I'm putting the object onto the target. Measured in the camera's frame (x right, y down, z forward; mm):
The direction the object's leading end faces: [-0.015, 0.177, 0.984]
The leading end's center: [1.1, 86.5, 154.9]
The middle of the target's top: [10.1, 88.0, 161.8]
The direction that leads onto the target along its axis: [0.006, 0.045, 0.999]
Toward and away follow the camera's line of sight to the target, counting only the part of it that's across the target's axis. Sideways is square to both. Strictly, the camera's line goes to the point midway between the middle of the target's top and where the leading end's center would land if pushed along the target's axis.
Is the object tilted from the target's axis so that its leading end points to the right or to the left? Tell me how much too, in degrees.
2° left

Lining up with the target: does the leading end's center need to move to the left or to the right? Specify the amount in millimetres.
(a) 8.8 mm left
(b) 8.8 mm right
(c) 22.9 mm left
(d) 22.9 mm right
b

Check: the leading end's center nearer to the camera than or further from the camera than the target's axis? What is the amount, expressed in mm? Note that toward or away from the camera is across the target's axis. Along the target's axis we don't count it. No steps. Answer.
1.7 mm nearer

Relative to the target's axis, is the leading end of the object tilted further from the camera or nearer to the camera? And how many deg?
8° further
